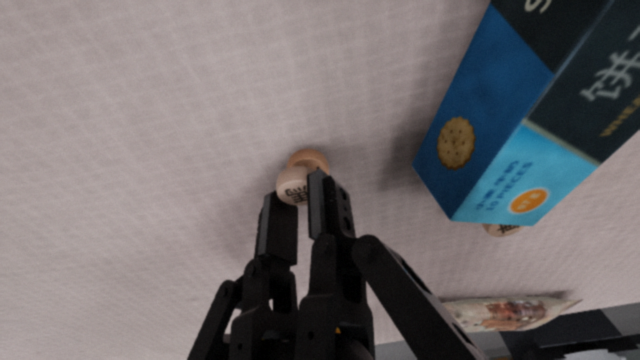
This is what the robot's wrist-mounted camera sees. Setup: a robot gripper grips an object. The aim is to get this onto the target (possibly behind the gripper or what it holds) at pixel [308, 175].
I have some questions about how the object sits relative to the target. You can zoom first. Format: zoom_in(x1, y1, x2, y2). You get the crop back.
zoom_in(250, 120, 350, 220)
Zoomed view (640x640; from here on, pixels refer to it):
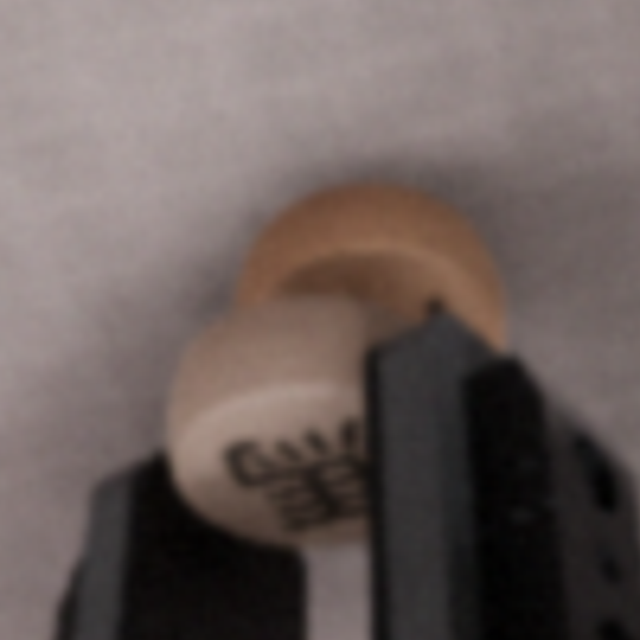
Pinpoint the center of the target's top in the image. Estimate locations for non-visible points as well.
(371, 353)
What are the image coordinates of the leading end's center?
(315, 379)
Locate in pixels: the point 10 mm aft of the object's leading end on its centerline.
(315, 471)
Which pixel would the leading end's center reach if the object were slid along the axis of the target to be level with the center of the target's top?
(315, 349)
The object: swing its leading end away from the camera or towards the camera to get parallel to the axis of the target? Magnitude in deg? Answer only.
away, 11°
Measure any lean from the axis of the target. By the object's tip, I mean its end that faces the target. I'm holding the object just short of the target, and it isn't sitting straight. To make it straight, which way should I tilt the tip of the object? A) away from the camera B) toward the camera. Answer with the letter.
A
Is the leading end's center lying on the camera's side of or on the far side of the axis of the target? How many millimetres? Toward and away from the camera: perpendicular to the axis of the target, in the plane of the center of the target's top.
camera's side, 1 mm
